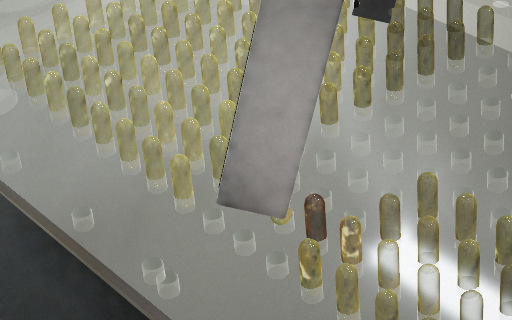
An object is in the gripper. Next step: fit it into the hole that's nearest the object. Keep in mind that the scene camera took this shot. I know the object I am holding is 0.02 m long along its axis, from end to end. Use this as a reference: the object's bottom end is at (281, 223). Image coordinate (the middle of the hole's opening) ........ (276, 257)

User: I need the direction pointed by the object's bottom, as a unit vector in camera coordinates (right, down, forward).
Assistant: [0.11, 0.83, 0.54]
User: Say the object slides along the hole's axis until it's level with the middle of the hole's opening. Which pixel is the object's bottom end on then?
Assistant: (284, 259)
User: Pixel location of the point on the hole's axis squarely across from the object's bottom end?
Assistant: (273, 221)
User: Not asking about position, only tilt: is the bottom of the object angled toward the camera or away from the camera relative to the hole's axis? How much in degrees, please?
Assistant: 0°
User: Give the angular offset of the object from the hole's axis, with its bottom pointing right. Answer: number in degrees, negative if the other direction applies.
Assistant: +2
